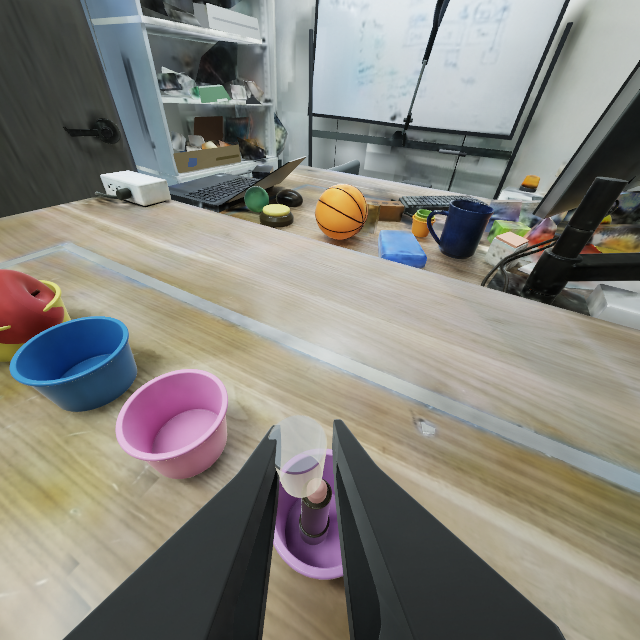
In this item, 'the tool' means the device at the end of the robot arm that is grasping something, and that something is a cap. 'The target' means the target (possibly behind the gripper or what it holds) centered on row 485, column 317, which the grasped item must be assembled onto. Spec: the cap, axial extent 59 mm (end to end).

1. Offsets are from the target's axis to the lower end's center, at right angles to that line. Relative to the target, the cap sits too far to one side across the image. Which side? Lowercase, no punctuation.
left
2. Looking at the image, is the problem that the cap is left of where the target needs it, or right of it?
It's left of it.
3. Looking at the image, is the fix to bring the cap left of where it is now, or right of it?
The fix is to bring it right.
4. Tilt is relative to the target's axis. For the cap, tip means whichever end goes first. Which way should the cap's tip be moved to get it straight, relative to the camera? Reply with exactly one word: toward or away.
toward
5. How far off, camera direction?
1.5 mm too far from the camera.
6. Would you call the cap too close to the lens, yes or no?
No
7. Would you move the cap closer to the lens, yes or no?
Yes
